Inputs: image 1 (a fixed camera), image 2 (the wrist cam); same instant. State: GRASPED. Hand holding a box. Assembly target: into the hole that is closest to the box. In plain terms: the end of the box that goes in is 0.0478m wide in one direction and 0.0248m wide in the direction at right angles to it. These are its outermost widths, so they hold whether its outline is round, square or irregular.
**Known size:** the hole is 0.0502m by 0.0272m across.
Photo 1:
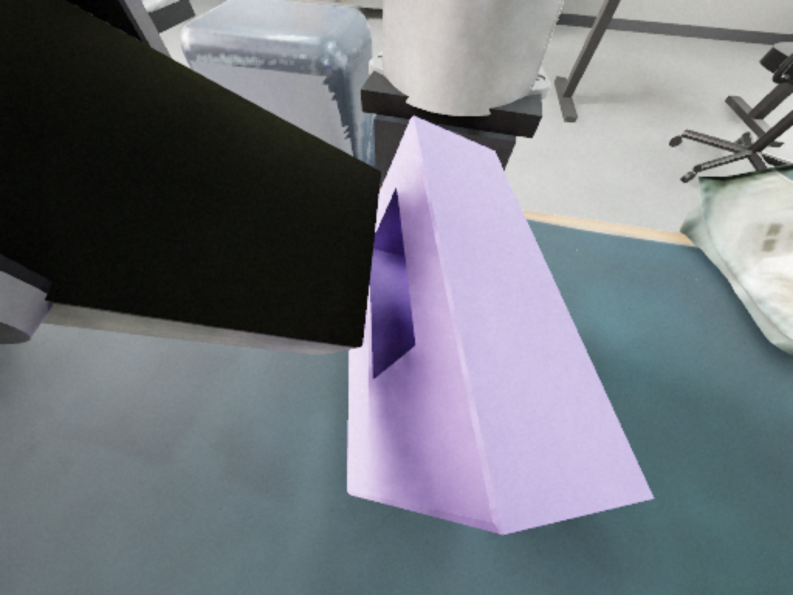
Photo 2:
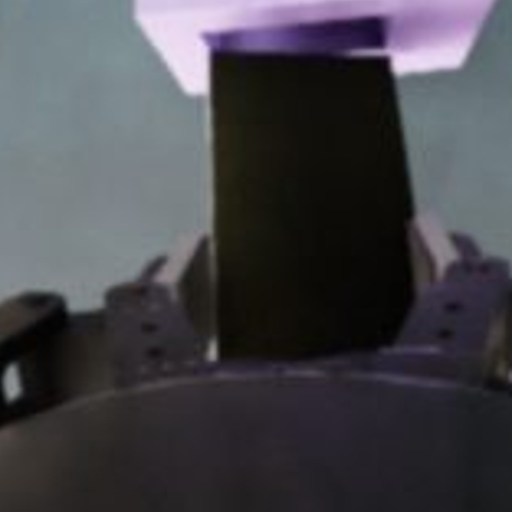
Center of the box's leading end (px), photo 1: [352, 266]
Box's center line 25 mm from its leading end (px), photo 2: [299, 162]
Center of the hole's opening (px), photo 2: [298, 41]
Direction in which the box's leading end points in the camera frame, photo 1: [0.83, 0.24, 0.50]
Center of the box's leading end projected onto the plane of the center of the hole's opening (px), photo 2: [290, 41]
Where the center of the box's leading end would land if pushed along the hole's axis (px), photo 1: [385, 272]
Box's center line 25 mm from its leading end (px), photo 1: [253, 234]

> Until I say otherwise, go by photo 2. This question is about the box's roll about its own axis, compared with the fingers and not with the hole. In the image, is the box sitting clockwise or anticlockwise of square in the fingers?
clockwise
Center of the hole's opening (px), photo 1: [385, 280]
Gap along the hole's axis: 9.9 mm
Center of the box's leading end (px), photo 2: [293, 75]
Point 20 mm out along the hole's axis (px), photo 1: [313, 267]

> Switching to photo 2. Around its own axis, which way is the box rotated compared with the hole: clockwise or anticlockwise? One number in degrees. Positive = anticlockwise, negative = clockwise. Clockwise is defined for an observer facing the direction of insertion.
-14

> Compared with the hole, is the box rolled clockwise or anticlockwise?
Clockwise

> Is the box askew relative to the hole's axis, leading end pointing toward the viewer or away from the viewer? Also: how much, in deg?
11 degrees away

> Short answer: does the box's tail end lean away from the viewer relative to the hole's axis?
No
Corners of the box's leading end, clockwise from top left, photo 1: [382, 171], [363, 348], [323, 356], [345, 216]

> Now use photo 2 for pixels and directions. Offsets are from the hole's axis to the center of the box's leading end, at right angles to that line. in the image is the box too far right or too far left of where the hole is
too far left
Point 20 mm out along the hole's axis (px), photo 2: [305, 111]

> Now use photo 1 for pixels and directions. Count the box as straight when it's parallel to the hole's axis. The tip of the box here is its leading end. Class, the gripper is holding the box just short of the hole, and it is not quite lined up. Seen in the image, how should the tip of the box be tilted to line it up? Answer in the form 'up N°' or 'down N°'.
up 7°

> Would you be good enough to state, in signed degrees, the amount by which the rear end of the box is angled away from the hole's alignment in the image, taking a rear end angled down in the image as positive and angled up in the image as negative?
-7°
